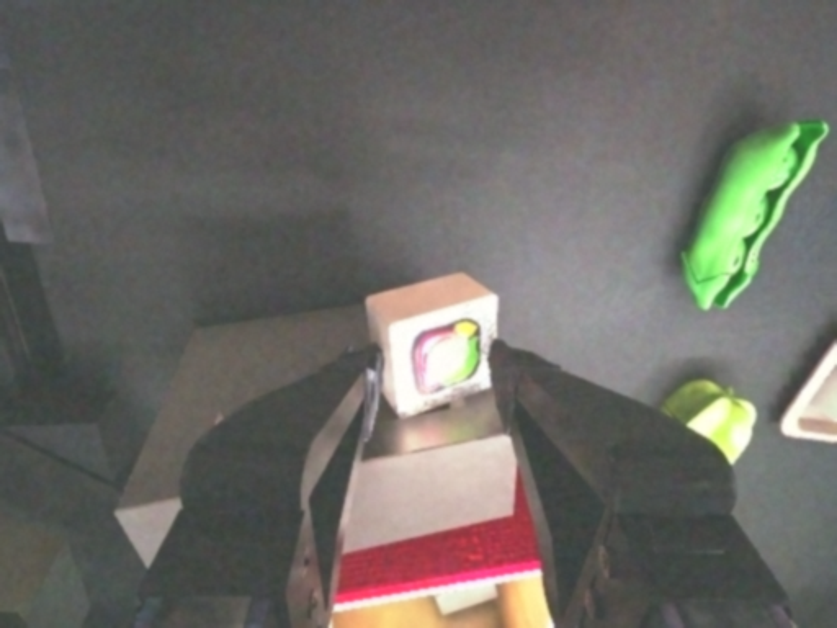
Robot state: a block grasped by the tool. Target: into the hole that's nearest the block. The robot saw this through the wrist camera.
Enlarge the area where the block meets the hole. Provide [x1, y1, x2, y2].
[280, 240, 590, 550]
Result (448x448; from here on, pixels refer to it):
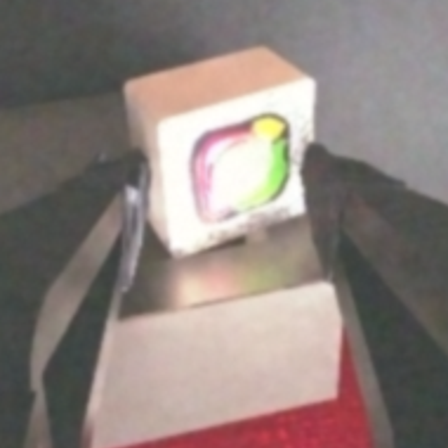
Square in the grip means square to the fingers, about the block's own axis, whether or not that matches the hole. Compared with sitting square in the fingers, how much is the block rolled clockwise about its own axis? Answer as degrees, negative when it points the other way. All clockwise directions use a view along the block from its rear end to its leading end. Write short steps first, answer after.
Across its leading end, its midline runs from (155, 235) to (287, 189)
Square in the fingers, that would run from (149, 214) to (299, 208)
So it's rolled about 26° counterclockwise
Answer: -26
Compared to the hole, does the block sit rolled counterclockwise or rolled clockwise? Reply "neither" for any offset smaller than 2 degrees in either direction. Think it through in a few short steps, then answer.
Across its leading end, its midline runs from (155, 235) to (287, 189)
Matched to the hole, that would run from (150, 223) to (295, 198)
So it's rolled about 14° counterclockwise
Answer: Counterclockwise
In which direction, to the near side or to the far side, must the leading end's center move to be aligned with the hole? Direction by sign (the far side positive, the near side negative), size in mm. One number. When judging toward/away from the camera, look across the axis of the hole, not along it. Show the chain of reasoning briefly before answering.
Leading end at (224, 211), hole at (179, 223)
Gap along the axis ≈ 1.8 mm
Pushed straight in, it lands at (224, 216)
Its miss has a component of 3.3 px to the far side
Scale that way ≈ 2.62 px/mm
Offset = 3.3 / 2.62 = 1.3 mm
Answer: -1.3
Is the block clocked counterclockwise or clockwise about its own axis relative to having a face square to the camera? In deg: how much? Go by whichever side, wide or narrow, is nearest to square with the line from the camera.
Counterclockwise, 26 degrees
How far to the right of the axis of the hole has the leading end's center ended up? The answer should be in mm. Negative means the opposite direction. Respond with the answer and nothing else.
11.2
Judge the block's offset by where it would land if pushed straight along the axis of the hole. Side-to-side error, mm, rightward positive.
11.2 mm
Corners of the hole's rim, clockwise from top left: (97, 208), (244, 182), (270, 240), (104, 271)
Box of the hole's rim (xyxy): [97, 182, 270, 271]
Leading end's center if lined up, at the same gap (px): (179, 217)
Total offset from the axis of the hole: 11.2 mm
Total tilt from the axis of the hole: 1 degree
